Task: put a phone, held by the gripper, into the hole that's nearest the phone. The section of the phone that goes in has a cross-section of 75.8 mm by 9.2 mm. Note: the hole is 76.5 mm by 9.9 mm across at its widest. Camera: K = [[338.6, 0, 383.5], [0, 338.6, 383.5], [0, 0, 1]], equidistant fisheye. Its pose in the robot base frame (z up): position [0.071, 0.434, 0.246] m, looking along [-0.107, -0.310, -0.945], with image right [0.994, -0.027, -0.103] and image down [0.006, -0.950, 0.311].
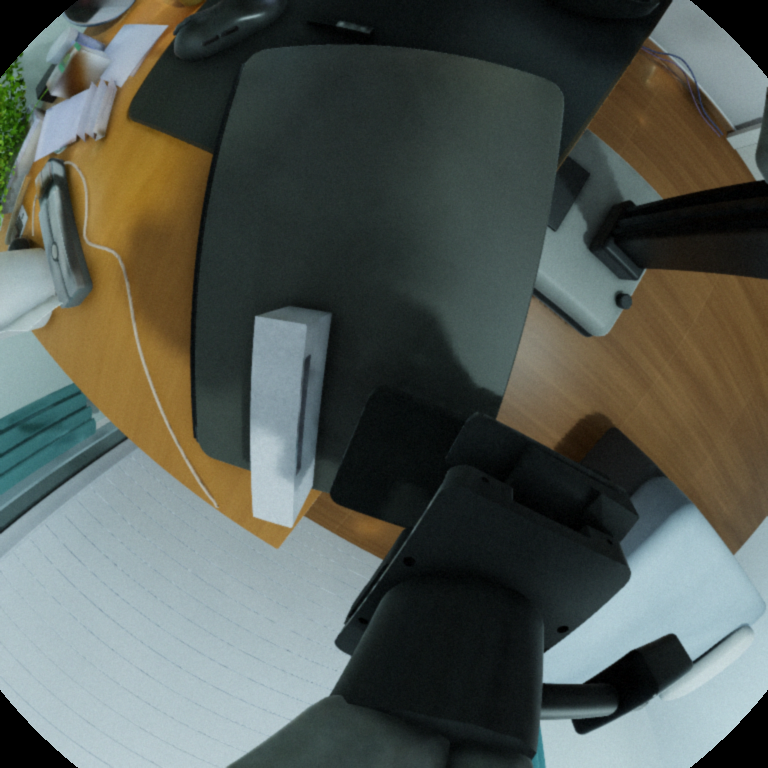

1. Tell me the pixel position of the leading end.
(348, 445)
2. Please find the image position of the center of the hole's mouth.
(302, 419)
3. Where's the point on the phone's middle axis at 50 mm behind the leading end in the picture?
(434, 477)
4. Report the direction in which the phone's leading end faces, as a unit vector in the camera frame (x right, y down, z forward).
[-0.92, -0.38, -0.07]
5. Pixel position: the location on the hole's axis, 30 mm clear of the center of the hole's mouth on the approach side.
(352, 430)
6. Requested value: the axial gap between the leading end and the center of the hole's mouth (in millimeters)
31.1 mm
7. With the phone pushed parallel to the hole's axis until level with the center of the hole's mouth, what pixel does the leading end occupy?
(292, 432)
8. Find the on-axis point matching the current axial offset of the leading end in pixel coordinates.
(354, 430)
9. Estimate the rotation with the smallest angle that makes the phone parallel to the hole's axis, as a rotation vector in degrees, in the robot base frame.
[0, -2, 12]
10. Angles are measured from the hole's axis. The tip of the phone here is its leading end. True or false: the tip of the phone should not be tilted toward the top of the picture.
True
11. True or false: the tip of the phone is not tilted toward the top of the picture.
False
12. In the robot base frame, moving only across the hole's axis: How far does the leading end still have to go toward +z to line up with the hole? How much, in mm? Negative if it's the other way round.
-16.8
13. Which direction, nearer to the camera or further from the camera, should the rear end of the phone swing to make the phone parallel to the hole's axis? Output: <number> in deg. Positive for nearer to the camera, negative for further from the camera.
+8
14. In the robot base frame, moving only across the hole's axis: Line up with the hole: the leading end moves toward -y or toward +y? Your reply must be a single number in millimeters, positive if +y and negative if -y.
+0.1
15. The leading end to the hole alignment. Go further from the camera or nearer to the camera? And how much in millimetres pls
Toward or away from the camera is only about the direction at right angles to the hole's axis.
Unclear from this view: somewhere between 12.0 mm further and 22.0 mm further. I'd look again from closer, or from another side.
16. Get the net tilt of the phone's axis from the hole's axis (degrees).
12°
